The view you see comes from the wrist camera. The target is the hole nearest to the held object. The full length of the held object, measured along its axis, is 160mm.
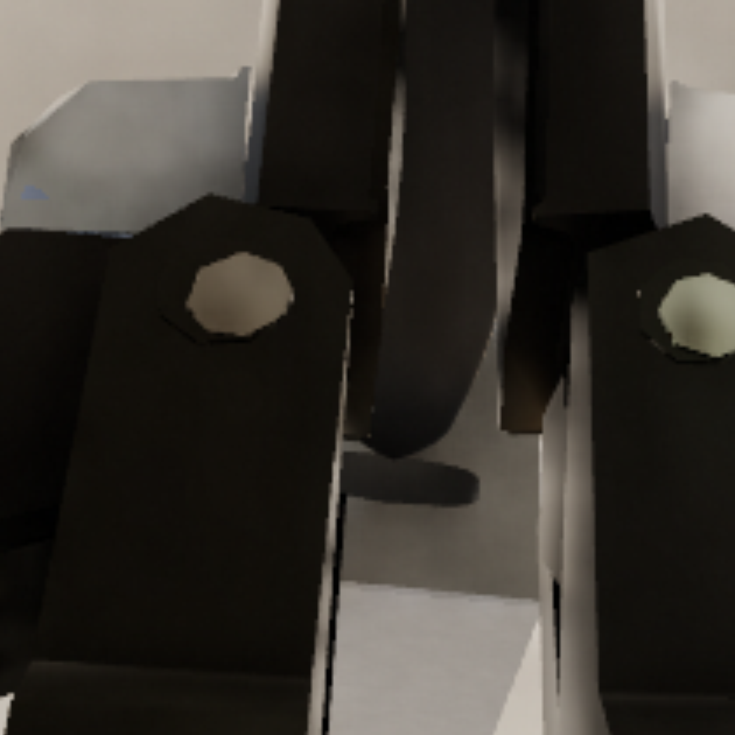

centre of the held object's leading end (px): (394, 445)
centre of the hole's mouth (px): (389, 478)
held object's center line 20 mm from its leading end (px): (411, 288)
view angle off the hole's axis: 34°
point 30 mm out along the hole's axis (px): (456, 243)
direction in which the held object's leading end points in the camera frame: [-0.10, 0.70, 0.70]
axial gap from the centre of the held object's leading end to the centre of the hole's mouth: 1.7 mm
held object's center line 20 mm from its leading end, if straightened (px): (438, 292)
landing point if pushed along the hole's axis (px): (391, 457)
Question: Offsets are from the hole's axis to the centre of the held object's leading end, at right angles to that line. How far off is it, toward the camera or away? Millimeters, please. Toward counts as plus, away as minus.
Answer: -1.9 mm
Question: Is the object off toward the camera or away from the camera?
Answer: away from the camera
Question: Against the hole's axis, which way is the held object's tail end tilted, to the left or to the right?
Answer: left
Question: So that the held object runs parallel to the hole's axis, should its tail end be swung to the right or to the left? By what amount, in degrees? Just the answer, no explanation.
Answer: 6° right
